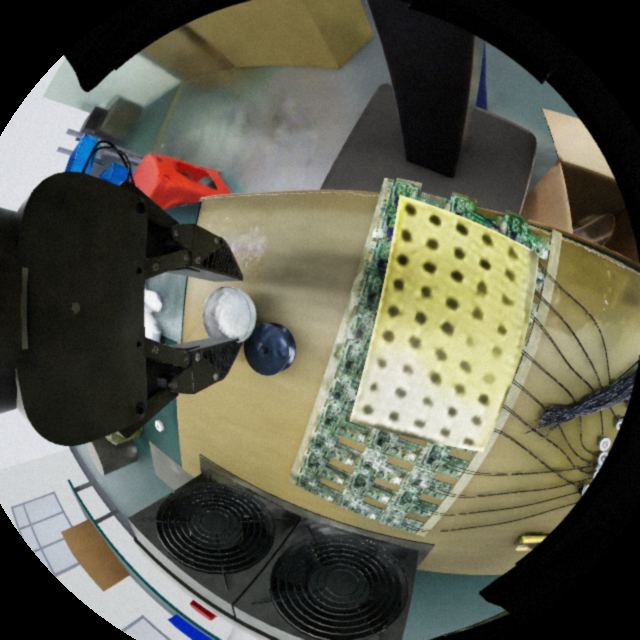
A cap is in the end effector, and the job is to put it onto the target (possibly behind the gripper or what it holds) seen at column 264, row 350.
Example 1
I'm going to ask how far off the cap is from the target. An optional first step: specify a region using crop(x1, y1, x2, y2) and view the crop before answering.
crop(170, 250, 330, 410)
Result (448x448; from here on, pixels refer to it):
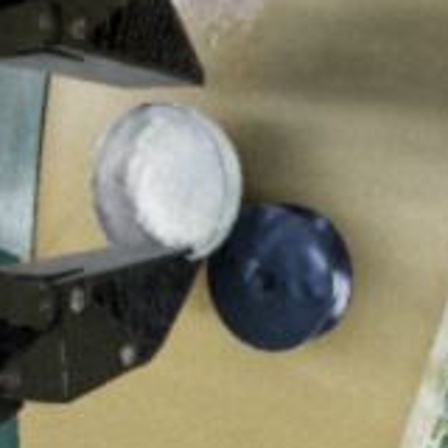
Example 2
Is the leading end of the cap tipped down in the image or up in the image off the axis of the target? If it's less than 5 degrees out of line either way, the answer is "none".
none
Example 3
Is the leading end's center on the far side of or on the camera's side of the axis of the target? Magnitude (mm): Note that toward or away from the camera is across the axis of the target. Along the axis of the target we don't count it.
far side, 24 mm
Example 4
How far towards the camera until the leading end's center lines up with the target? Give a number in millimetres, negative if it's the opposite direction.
24
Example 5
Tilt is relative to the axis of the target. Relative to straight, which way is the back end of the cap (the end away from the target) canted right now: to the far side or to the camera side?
Camera side
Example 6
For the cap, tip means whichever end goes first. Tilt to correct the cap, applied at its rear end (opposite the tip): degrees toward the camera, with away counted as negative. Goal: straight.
-10°
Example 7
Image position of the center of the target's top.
(264, 280)
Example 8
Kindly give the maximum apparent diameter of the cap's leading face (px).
161 px
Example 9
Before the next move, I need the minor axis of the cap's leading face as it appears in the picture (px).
135 px
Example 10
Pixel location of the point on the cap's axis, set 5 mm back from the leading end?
(160, 186)
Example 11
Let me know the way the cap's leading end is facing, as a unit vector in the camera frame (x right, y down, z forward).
[0.20, -0.05, 0.98]
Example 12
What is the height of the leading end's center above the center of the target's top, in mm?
6 mm
